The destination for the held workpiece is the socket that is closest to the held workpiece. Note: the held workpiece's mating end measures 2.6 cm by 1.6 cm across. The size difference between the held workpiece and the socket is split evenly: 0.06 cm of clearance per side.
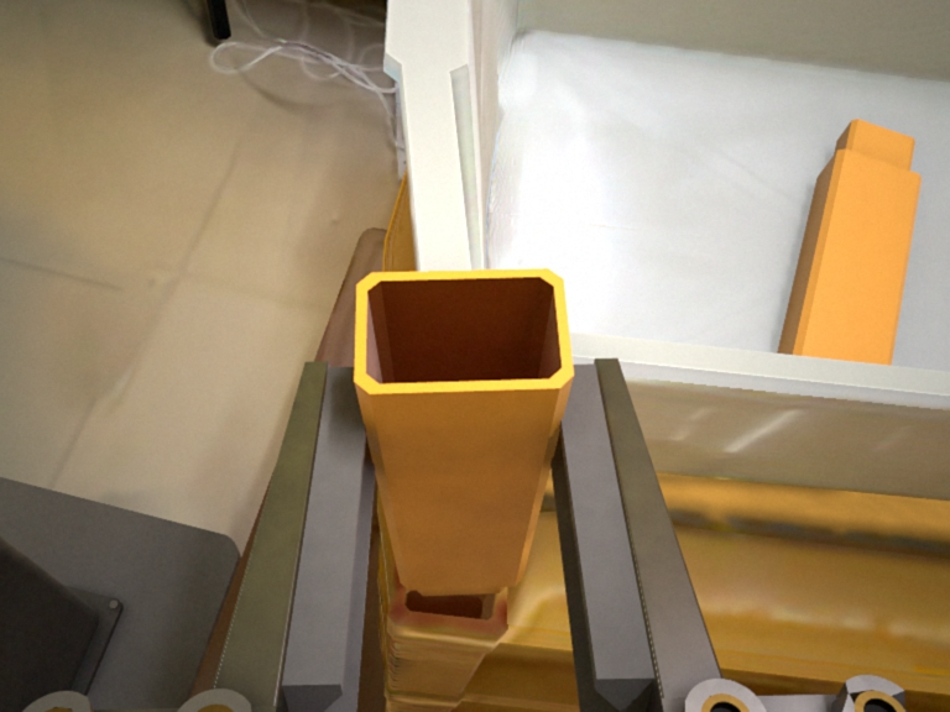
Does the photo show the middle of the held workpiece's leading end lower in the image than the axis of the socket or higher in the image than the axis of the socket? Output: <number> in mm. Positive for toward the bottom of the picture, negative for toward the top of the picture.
-4.3

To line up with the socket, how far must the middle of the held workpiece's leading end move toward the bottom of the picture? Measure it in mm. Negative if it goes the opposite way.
4.3

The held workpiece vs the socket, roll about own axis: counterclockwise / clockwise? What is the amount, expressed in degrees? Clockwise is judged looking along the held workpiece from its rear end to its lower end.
Counterclockwise, 8°

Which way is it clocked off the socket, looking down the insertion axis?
Counterclockwise

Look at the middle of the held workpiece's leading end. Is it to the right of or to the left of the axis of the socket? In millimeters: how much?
Right, 2.1 mm

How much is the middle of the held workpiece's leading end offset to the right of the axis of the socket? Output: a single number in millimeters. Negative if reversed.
2.1

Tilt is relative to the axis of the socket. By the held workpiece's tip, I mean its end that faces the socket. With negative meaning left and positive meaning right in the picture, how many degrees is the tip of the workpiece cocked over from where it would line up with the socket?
5°

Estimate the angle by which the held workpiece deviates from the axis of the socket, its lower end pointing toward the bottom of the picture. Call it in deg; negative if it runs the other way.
0

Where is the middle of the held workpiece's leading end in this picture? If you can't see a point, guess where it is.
(460, 567)

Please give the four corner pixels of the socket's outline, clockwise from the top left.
(410, 553), (498, 564), (494, 621), (403, 610)

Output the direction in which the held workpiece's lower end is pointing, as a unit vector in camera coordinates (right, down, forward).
[-0.02, 0.48, 0.88]

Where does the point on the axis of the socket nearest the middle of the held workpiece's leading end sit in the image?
(453, 581)

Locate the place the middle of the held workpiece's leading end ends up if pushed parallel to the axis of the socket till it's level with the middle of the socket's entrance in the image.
(458, 573)
